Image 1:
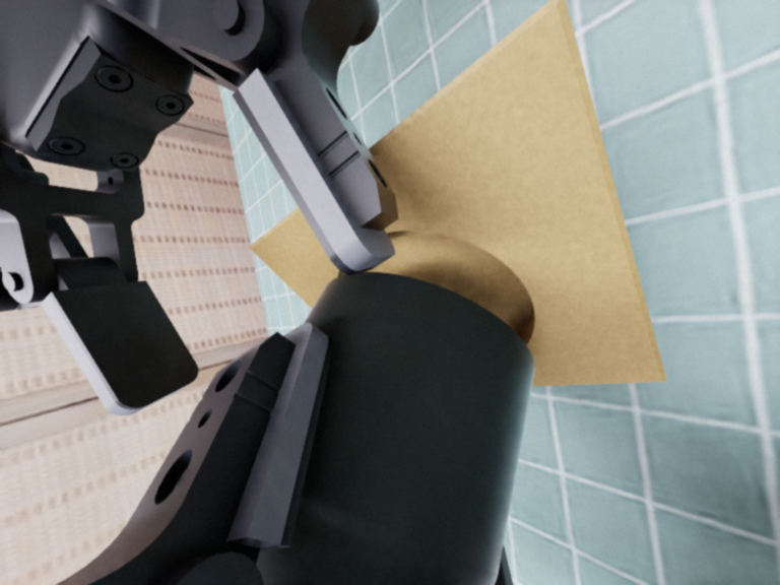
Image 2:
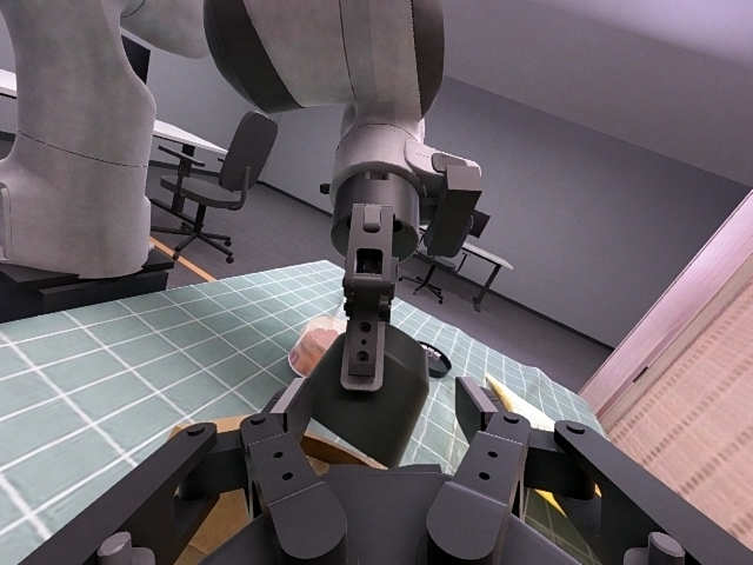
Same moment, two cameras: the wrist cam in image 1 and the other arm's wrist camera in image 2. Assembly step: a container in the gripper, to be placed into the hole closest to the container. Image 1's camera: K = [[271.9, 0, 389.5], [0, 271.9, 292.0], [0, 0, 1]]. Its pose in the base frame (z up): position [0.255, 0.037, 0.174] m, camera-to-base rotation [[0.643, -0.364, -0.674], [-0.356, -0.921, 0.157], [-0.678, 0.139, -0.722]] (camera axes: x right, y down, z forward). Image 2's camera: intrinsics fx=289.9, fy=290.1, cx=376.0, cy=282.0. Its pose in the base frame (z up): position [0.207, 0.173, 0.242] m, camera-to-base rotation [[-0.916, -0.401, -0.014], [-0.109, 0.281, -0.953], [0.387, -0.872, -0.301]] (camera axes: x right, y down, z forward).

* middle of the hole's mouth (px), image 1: (425, 316)
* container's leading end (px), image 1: (415, 345)
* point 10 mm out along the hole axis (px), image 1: (418, 335)
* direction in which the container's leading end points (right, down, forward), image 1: [0.38, -0.76, 0.53]
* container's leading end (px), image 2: (342, 433)
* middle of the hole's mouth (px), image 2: (332, 460)
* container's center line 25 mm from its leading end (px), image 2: (363, 396)
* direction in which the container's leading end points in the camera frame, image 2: [-0.51, 0.76, -0.39]
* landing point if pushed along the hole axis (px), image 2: (331, 460)
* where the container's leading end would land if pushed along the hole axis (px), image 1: (425, 315)

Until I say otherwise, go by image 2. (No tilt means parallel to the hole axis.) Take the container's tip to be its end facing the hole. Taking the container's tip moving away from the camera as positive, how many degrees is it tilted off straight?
-5°

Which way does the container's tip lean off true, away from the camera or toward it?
Toward
